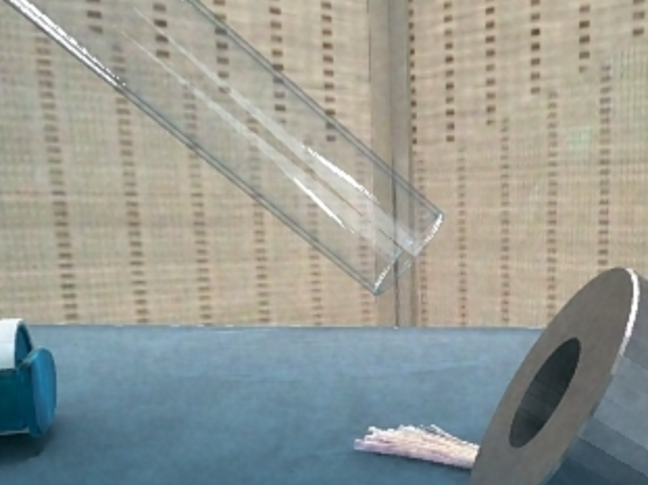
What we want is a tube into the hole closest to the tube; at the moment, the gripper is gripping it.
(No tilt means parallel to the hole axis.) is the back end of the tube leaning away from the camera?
no
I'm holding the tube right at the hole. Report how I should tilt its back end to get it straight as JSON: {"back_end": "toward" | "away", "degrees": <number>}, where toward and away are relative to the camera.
{"back_end": "away", "degrees": 5.8}
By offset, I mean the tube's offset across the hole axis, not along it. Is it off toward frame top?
Yes
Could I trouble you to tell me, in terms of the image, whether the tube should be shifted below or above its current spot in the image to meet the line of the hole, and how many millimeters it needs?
Below, 9.0 mm
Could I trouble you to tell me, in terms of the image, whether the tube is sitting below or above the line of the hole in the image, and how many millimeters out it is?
Above, 9.0 mm
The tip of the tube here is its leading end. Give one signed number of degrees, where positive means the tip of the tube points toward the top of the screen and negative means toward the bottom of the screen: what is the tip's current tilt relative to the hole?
-8.3
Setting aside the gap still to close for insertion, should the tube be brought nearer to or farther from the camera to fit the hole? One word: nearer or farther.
nearer
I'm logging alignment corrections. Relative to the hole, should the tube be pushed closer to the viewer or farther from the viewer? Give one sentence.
It should be pushed closer to the viewer.
